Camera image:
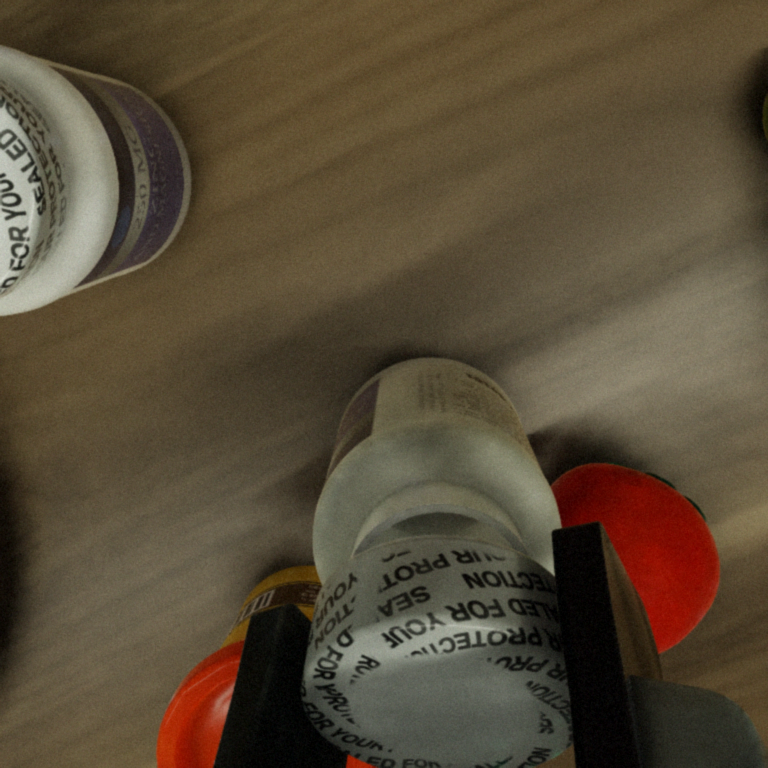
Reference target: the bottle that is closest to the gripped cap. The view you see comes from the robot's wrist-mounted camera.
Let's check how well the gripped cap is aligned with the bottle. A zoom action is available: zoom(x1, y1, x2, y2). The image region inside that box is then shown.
zoom(298, 298, 768, 768)
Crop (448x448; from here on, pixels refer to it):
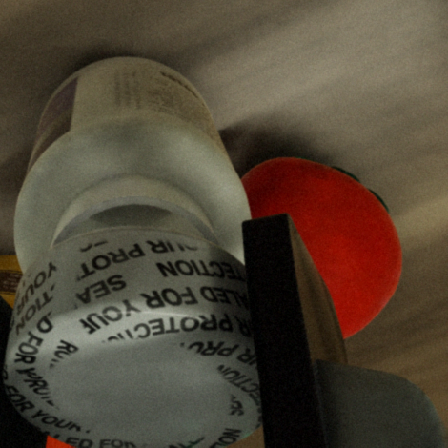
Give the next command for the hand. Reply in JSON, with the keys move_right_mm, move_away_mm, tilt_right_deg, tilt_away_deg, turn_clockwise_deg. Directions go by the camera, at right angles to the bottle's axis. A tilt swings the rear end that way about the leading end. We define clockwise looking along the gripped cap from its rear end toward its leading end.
{"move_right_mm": -0.1, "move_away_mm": 2.0, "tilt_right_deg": 3, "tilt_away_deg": -26, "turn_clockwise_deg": 0}
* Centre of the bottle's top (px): [135, 283]
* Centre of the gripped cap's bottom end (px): [137, 300]
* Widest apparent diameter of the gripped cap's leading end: 243 px
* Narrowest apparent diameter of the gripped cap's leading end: 149 px
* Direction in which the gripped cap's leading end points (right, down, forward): [0.05, -0.63, 0.77]
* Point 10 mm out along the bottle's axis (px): [137, 312]
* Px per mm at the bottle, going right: 5.9
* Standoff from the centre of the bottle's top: 1.0 cm
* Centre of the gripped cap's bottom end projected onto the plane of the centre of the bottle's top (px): [135, 272]
